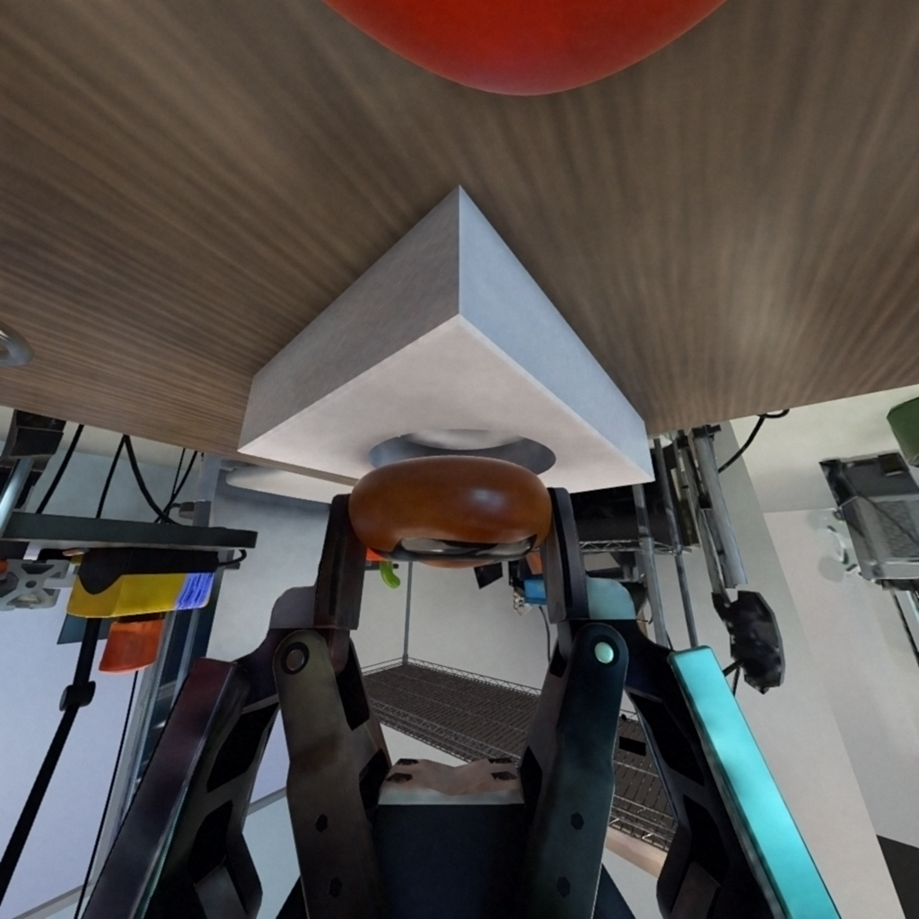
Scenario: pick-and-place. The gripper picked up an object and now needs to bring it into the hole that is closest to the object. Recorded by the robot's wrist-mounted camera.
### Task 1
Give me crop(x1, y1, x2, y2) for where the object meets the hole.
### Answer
crop(190, 210, 640, 660)
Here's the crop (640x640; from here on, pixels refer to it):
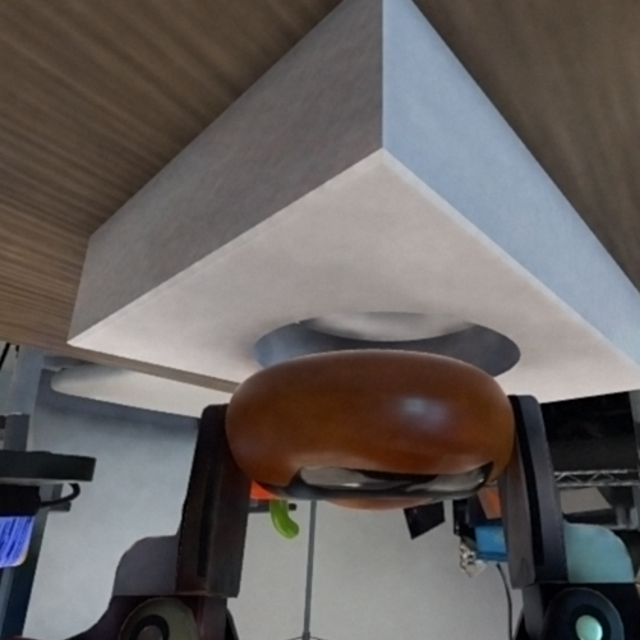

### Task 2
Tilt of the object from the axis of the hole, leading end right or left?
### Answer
Left

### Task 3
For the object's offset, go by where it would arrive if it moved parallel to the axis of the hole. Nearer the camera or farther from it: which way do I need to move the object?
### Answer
Farther from it.

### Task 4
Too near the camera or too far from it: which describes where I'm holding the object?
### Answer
Too near the camera.

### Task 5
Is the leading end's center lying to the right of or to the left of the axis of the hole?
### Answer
Left

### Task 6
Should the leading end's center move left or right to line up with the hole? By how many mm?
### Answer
Right, 3.9 mm

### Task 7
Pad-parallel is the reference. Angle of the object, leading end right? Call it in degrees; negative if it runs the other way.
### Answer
-0.3

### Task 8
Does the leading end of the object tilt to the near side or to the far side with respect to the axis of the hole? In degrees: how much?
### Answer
Near side, 1.3°

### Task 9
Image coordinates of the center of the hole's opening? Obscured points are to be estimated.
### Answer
(386, 363)

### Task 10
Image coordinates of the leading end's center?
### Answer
(369, 379)

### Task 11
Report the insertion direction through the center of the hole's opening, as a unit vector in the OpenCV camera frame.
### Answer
[0.00, -0.95, 0.31]

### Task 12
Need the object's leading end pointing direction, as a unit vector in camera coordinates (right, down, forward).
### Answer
[-0.03, -0.96, 0.29]

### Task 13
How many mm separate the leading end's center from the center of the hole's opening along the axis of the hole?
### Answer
5.6 mm

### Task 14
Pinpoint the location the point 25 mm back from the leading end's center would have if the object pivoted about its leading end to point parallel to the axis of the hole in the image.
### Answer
(368, 489)

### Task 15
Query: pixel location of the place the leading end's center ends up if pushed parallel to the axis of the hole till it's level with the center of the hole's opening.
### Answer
(370, 356)
